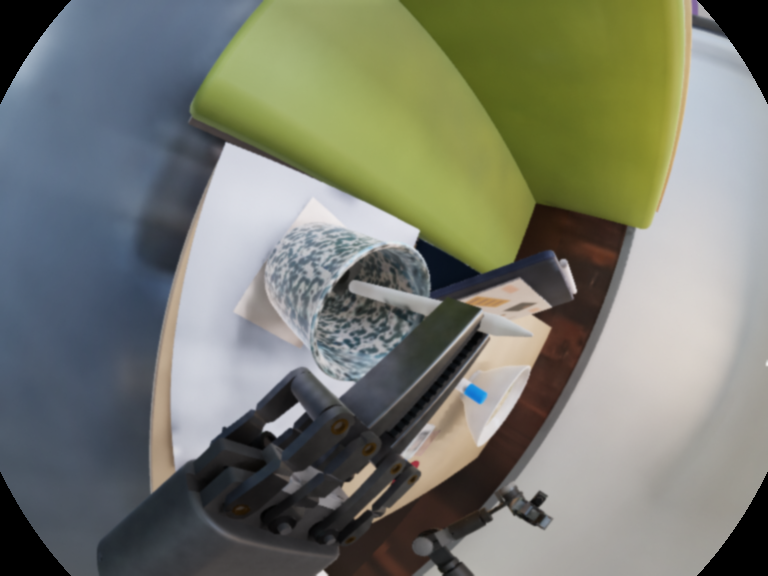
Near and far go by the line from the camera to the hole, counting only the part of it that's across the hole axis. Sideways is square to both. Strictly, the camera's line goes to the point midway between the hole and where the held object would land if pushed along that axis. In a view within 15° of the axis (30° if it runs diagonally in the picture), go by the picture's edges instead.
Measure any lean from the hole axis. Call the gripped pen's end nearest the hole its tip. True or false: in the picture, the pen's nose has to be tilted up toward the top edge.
True
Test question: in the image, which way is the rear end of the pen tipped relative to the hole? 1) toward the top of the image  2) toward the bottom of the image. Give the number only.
1
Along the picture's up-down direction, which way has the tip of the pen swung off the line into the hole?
Downward
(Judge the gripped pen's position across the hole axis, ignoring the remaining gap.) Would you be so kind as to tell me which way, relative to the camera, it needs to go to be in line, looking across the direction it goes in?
Toward the camera
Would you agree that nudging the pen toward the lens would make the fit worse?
No
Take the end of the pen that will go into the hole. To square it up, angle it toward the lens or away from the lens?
Toward the lens
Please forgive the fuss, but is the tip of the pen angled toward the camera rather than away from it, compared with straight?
No
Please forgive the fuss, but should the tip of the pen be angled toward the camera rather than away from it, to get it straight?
Yes
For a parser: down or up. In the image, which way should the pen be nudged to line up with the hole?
up
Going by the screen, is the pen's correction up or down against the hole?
The correction is up on the screen.
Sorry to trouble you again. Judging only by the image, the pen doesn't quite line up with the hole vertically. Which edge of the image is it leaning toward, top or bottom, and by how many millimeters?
Bottom, 2.6 mm
